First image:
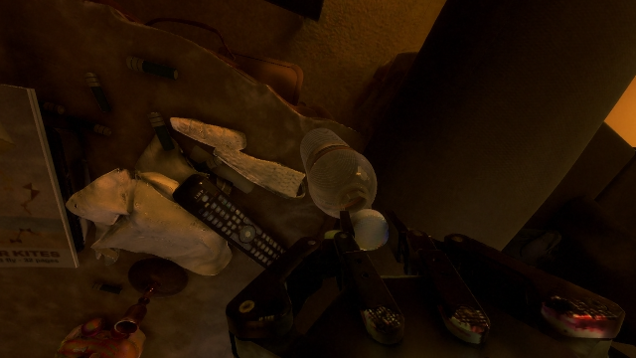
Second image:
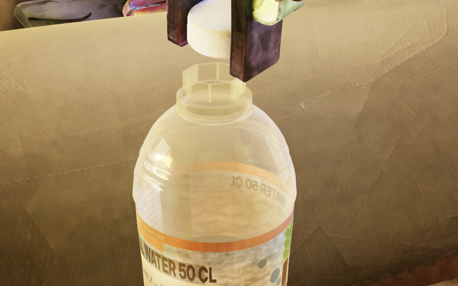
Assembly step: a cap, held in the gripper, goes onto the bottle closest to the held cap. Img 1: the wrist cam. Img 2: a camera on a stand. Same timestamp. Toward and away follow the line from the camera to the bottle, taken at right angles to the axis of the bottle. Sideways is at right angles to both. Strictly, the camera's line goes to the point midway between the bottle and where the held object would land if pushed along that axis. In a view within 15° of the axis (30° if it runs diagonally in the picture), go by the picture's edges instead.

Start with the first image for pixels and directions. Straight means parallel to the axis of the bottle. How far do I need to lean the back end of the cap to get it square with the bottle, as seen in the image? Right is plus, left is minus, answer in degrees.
4.5°
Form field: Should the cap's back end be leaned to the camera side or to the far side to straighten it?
The back end should be leaned 11.8° to the far side.
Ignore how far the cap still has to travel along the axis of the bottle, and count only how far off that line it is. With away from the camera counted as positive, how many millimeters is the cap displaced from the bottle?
12.1 mm
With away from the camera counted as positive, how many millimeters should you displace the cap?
-12.1 mm
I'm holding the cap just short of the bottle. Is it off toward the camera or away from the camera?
It's off away from the camera.
